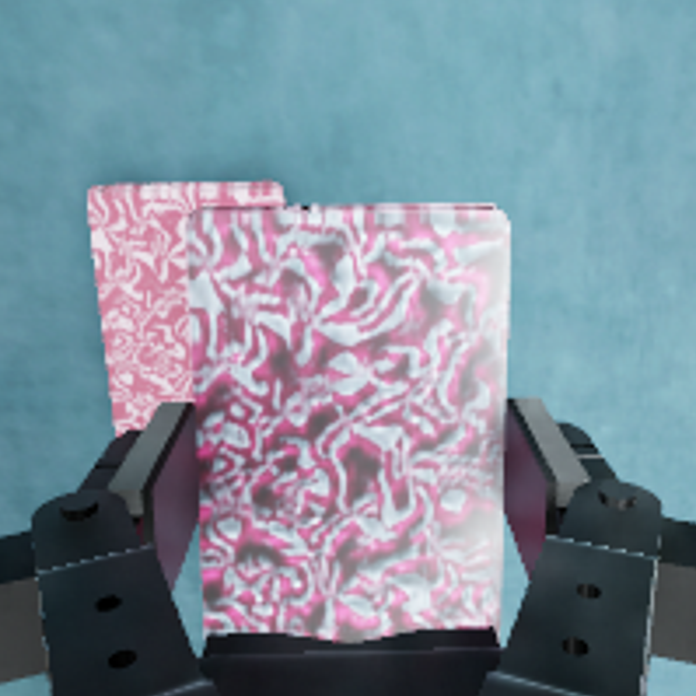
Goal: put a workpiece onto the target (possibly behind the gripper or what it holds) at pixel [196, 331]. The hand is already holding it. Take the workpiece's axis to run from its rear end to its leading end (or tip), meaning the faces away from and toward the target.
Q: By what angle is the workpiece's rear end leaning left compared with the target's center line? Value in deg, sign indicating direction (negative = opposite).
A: 2
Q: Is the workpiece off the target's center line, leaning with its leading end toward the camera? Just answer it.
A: no
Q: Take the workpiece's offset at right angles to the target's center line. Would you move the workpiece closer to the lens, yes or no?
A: No
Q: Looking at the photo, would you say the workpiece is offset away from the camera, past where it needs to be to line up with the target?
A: No
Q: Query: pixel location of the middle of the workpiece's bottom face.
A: (350, 439)
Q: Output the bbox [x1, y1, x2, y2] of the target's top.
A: [83, 186, 297, 462]
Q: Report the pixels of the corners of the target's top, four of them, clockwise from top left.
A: (83, 190), (283, 186), (297, 457), (117, 462)
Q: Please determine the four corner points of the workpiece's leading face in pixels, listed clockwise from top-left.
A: (186, 206), (504, 202), (497, 646), (209, 656)
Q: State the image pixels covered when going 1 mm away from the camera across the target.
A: 3.0
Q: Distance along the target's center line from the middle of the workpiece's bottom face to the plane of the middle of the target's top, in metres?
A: Unclear from this far: about 0.0750 to 0.1010 m. A closer look would help.
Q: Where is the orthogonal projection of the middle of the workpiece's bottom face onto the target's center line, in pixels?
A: (99, 516)
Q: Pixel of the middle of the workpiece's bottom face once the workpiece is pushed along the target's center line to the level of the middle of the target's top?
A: (353, 281)
